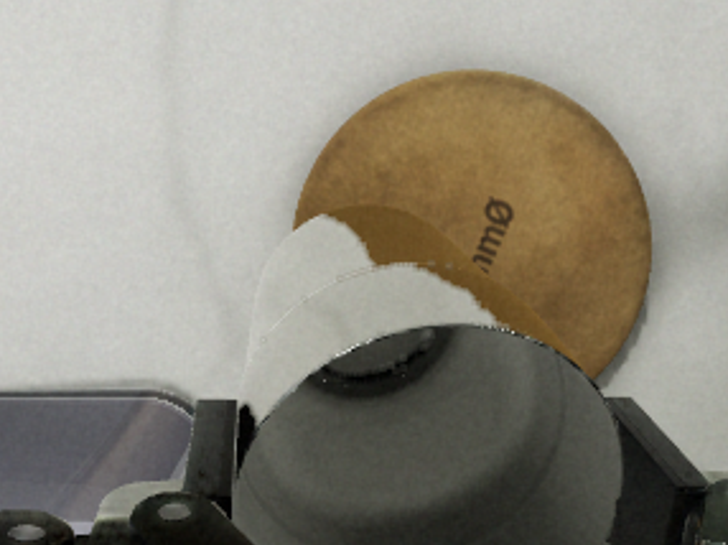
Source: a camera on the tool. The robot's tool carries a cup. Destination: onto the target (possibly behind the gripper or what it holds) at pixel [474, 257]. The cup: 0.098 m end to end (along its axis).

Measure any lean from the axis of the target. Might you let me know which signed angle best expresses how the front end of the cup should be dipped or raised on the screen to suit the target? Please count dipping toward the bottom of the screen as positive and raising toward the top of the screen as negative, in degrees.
+5.8°

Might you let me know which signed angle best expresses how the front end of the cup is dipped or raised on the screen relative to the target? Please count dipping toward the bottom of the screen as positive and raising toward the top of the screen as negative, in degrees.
-5.8°

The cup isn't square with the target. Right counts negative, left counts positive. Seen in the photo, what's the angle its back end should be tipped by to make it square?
10.5°

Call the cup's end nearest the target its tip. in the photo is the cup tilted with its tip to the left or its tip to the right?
left

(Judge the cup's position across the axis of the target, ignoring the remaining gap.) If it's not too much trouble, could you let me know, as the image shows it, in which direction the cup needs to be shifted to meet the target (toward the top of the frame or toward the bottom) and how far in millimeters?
Toward the top of the frame, 11 mm

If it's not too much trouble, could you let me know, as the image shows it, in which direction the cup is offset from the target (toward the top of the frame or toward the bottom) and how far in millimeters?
Toward the bottom of the frame, 11 mm

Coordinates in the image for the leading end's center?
(360, 300)

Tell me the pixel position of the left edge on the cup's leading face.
(269, 302)

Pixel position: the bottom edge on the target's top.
(460, 430)

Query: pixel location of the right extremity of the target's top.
(652, 267)

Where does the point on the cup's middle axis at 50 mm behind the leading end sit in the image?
(390, 385)

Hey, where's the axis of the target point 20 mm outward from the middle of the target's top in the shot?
(480, 274)

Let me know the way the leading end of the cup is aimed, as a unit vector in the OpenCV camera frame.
[0.01, -0.36, 0.93]

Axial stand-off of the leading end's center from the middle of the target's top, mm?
Can't tell exactly when looking along the axis: probably 4 to 29 mm. A look from the side would settle it.

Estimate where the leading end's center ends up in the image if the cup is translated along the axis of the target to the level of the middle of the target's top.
(362, 291)

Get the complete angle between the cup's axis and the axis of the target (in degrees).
12.0°
